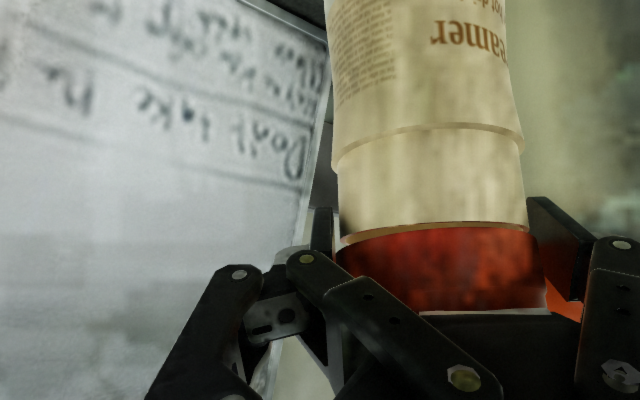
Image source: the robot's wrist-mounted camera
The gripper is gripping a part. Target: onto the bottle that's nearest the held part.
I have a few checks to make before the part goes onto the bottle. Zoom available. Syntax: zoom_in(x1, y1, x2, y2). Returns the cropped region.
zoom_in(180, 20, 560, 400)
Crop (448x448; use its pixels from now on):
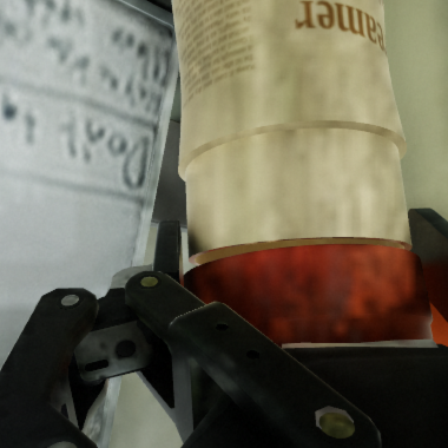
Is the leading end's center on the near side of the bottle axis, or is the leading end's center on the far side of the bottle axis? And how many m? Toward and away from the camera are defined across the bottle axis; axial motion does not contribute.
Hard to tell from this view: somewhere between 0.0020 m to the far side and 0.0140 m to the far side. A closer look or another angle would help.
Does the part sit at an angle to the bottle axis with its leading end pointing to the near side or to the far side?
far side
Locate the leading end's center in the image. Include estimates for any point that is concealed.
(294, 273)
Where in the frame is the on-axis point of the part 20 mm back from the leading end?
(302, 336)
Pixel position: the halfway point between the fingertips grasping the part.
(287, 231)
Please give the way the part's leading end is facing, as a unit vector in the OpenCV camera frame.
[-0.03, -0.94, 0.33]
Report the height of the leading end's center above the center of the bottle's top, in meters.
0.0048 m
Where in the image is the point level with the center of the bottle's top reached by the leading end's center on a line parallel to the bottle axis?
(293, 259)
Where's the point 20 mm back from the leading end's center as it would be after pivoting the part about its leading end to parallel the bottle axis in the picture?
(300, 336)
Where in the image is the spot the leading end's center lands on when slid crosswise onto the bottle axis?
(294, 272)
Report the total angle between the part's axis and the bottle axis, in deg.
5°
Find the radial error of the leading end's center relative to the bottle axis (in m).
0.0038 m
